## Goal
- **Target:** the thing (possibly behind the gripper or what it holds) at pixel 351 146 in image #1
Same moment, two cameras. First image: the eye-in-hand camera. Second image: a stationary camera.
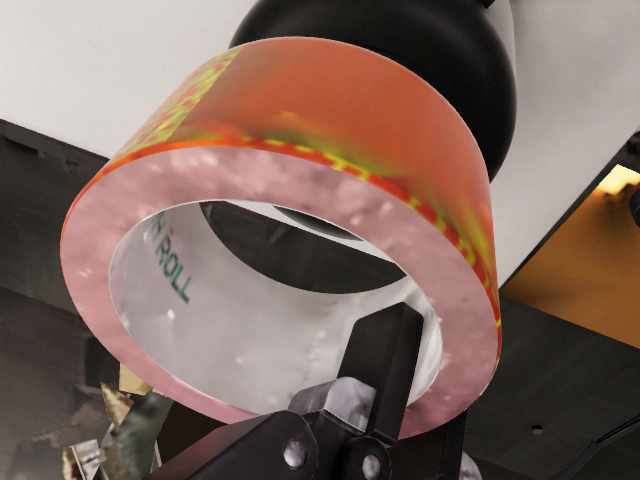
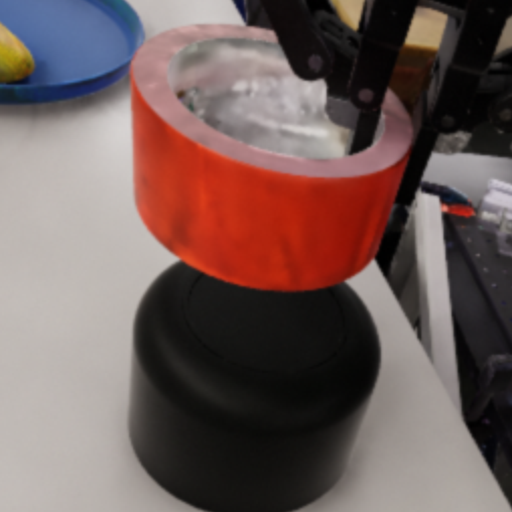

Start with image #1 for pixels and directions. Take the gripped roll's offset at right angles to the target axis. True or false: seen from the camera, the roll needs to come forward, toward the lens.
False
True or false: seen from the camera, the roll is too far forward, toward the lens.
True
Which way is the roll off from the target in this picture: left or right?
left
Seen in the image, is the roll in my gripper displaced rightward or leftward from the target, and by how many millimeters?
Leftward, 5.6 mm
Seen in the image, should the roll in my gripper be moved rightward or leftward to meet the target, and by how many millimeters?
Rightward, 5.6 mm
